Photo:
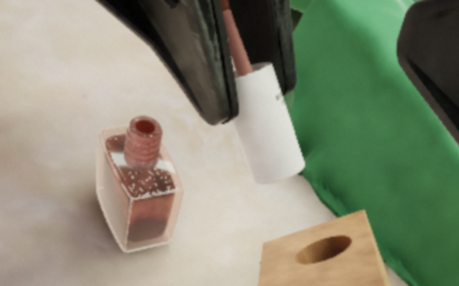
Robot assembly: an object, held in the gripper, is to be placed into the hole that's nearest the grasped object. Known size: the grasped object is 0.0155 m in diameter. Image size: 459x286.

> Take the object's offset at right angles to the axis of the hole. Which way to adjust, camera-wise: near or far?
Near.

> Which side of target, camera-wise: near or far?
Far.

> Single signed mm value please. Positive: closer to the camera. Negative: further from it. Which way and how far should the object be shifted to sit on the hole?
3

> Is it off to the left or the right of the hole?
left

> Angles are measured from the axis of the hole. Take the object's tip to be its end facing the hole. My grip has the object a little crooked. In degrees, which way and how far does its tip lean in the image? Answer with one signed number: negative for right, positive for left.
2°

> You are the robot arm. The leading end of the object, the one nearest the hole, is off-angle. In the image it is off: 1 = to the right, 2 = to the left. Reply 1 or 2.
2

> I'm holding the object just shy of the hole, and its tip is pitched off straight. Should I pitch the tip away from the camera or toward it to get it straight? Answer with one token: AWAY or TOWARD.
TOWARD

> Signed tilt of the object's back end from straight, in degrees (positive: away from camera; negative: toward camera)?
-3°

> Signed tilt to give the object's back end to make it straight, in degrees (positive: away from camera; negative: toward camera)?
+3°
